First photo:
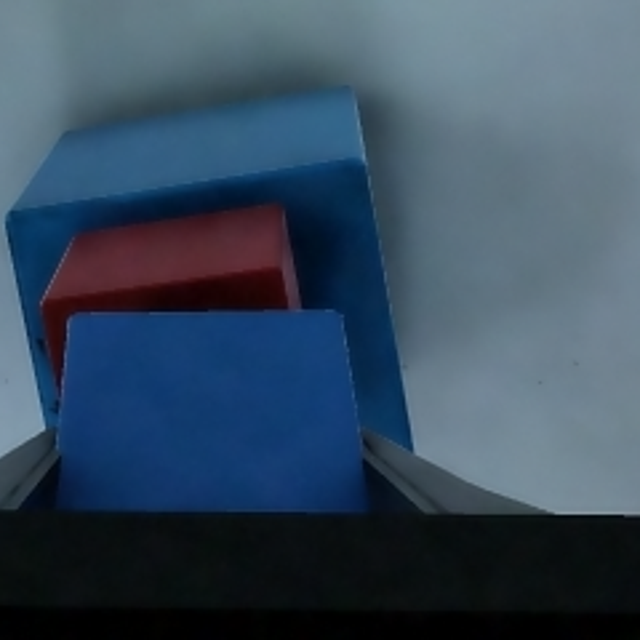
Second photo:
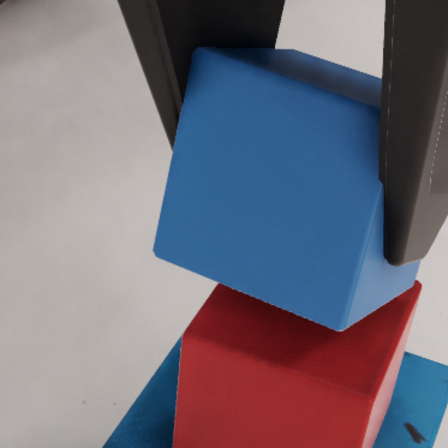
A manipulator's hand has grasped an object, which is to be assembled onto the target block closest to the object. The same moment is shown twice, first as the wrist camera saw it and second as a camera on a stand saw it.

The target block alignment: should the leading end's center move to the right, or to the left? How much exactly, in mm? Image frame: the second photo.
4 mm right
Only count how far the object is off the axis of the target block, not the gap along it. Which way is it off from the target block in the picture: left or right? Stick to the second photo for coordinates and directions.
Left
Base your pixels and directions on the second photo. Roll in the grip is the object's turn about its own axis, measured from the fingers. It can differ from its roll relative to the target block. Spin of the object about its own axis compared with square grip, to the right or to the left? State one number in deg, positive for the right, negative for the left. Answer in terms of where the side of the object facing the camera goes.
+1
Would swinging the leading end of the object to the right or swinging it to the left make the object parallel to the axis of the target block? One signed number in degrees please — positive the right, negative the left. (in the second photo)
+4
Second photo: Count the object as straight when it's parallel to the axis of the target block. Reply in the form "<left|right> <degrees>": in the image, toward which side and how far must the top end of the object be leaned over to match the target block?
left 4
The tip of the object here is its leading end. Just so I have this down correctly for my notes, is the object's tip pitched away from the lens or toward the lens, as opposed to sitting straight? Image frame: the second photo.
Toward
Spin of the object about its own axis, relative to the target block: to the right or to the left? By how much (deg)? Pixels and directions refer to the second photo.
10 deg left
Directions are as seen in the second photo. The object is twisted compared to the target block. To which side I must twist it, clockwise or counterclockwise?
Counterclockwise
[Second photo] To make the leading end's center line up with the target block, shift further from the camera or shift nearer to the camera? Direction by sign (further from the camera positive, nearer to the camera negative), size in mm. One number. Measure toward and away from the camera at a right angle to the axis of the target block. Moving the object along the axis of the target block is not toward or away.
+1
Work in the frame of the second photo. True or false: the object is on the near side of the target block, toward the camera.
True
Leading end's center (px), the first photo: [206, 410]
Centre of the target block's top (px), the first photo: [182, 407]
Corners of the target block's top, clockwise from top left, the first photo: [37, 301], [282, 266], [327, 513], [85, 542]
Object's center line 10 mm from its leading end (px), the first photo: [207, 477]
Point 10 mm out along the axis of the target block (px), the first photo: [174, 444]
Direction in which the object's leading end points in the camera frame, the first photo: [0.03, -0.47, 0.88]
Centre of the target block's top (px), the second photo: [310, 305]
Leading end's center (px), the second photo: [289, 273]
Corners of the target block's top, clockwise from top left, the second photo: [257, 223], [425, 280], [373, 403], [178, 334]
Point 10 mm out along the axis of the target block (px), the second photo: [321, 253]
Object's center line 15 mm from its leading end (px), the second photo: [315, 174]
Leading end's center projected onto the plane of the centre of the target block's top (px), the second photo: [284, 304]
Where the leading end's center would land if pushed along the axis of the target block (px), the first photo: [209, 389]
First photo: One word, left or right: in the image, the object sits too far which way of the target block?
right
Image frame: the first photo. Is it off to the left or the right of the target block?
right
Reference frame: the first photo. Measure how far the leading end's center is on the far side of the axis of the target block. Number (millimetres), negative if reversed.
-3
